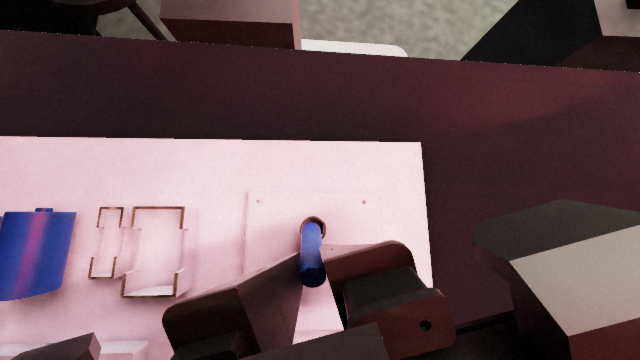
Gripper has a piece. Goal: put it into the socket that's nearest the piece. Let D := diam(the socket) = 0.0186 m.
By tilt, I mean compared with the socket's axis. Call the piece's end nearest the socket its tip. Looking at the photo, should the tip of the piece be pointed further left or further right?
It should be pointed further right.
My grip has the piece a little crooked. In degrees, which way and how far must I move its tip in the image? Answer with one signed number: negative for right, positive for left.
-2°
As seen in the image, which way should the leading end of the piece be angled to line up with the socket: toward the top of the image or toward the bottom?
bottom
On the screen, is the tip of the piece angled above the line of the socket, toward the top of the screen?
Yes
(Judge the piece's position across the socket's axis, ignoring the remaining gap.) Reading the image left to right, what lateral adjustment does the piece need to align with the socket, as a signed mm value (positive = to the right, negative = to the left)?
+2 mm
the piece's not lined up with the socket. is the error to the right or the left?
to the left
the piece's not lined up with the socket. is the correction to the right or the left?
to the right
